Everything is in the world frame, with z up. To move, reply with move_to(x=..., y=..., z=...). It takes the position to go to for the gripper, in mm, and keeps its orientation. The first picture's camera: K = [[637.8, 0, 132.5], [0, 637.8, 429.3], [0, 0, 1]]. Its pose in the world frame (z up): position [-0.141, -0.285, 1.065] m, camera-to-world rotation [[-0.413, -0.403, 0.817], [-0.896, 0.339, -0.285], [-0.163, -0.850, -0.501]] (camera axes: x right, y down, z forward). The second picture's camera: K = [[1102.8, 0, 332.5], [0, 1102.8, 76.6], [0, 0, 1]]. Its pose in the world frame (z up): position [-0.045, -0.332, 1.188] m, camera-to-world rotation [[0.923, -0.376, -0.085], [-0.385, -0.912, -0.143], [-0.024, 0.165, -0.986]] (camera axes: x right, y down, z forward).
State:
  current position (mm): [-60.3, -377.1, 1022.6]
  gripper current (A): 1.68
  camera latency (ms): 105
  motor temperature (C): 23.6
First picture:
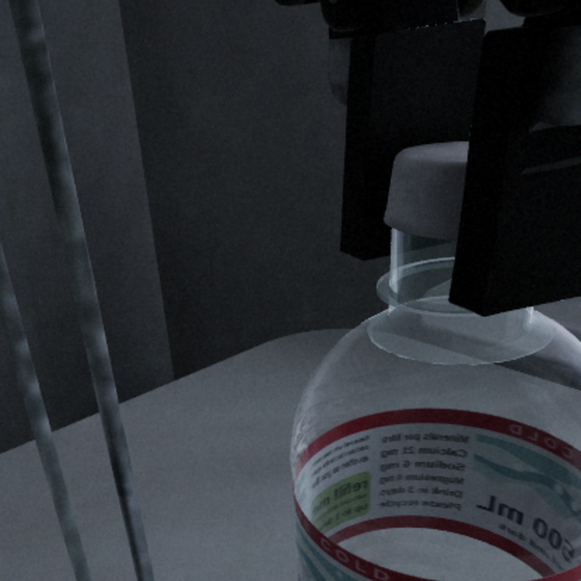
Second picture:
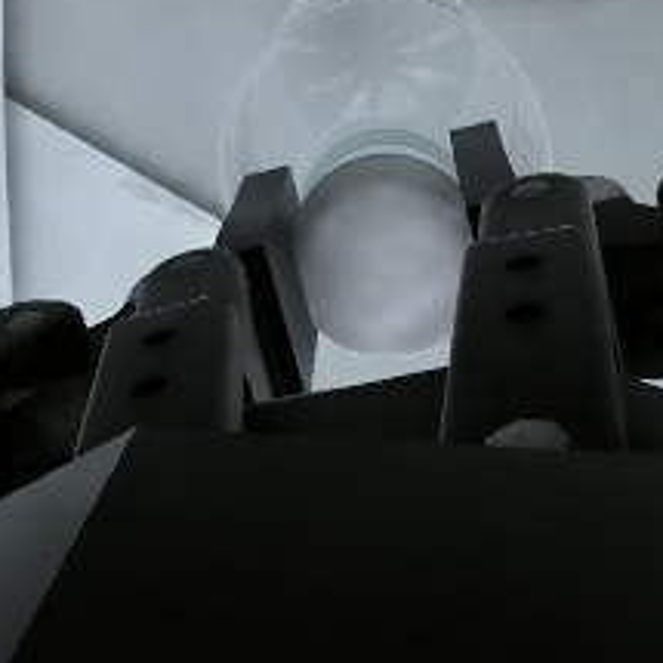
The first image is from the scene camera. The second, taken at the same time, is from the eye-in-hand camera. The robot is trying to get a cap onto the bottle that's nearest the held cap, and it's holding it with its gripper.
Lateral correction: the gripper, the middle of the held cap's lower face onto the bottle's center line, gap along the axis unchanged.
move_to(x=-59.9, y=-376.9, z=1022.6)
